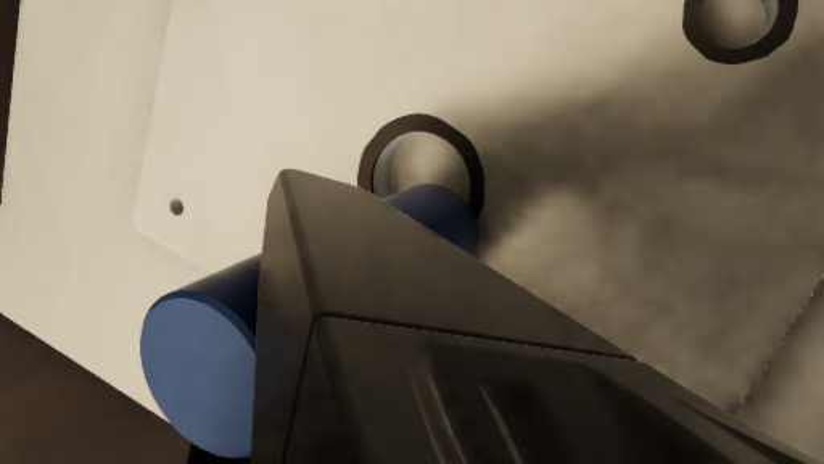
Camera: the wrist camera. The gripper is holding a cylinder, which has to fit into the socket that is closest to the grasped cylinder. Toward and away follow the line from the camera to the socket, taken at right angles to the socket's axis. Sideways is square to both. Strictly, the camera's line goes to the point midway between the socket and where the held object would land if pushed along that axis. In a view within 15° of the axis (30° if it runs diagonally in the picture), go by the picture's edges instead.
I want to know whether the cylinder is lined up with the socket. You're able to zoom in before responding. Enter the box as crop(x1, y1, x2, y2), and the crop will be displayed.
crop(180, 30, 580, 430)
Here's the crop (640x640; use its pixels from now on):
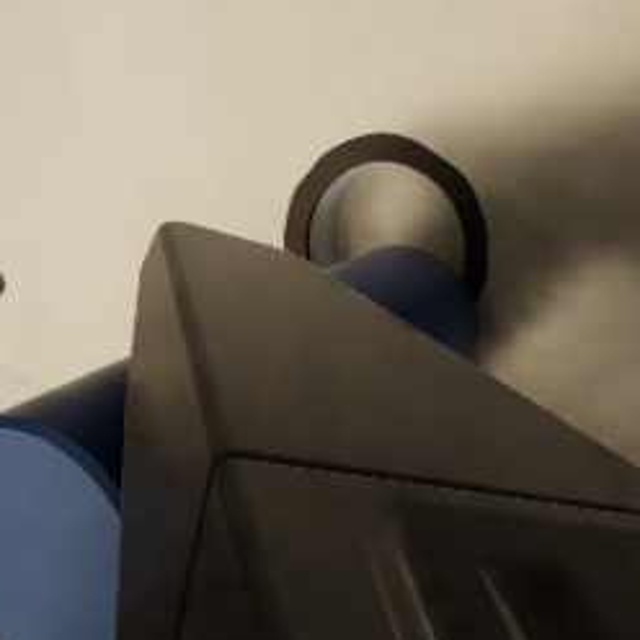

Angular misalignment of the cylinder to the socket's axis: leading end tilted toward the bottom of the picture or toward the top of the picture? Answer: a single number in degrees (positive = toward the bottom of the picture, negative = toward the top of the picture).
-1

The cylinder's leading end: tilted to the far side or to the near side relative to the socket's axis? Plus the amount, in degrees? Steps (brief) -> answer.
Leading end at [404, 323]
30 mm back along its center line: [232, 432]
If it were straight, that would be at [260, 412]
The difference has a component of 35.1 px to the far side
At about 11.78 px/mm, that's 35.1 / 11.78 = 3.0 mm
Its rear end leans asin(3.0 / 30) = 6° that way, so its leading end points to the near side
=> Near side, 6°

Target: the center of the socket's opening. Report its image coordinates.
[382, 248]

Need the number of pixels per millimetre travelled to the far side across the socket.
9.3

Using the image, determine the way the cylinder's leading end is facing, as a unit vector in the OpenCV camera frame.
[0.44, -0.26, 0.86]

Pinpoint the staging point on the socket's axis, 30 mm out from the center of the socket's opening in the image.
[232, 306]

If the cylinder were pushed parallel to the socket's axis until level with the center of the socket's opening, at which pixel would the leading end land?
[409, 320]
